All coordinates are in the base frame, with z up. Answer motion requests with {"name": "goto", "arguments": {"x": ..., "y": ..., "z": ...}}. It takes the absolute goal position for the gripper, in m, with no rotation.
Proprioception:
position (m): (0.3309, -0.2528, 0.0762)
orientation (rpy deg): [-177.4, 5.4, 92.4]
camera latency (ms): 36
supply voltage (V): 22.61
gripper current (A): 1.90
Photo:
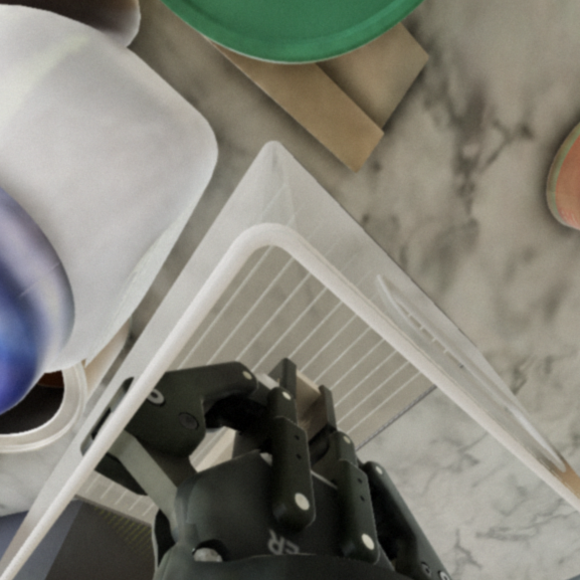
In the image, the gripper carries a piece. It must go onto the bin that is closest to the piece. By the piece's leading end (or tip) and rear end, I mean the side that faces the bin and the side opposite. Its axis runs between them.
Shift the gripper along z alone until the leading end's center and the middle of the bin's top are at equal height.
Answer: {"name": "goto", "arguments": {"x": 0.3309, "y": -0.2528, "z": 0.0568}}
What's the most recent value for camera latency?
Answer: 36 ms
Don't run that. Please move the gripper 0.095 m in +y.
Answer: {"name": "goto", "arguments": {"x": 0.3309, "y": -0.1578, "z": 0.0762}}
